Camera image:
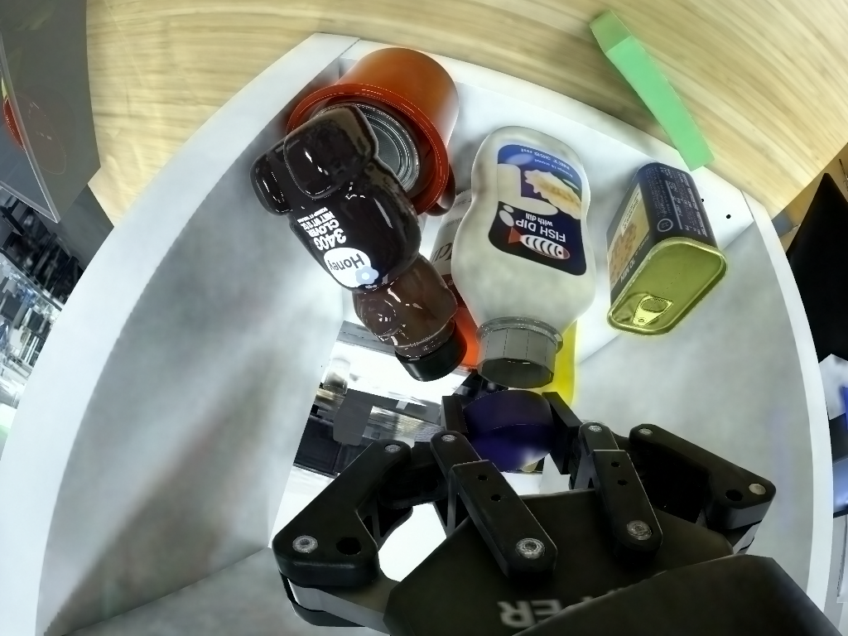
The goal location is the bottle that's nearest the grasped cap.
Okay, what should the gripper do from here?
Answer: Tilt the grasped cap's back end 16° left and 19° away from the camera, pivoting on its leading end. Move the grasped cap 2 mm right and 3 mm toward the camera. Then guide it straight on.
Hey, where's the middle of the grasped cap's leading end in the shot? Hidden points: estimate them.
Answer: (503, 417)
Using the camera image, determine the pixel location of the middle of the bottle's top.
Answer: (514, 374)
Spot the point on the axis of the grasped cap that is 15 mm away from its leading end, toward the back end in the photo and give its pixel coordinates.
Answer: (508, 447)
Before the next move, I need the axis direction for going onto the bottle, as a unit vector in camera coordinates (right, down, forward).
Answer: [0.23, -0.85, 0.48]
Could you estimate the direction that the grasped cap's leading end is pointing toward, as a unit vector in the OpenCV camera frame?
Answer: [0.00, -0.65, 0.76]
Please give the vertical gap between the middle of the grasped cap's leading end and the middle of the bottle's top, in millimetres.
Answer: 20 mm
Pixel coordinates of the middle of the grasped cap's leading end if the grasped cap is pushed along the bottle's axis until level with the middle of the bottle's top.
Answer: (510, 376)
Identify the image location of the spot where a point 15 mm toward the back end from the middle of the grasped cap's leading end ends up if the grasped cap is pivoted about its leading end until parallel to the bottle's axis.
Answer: (497, 451)
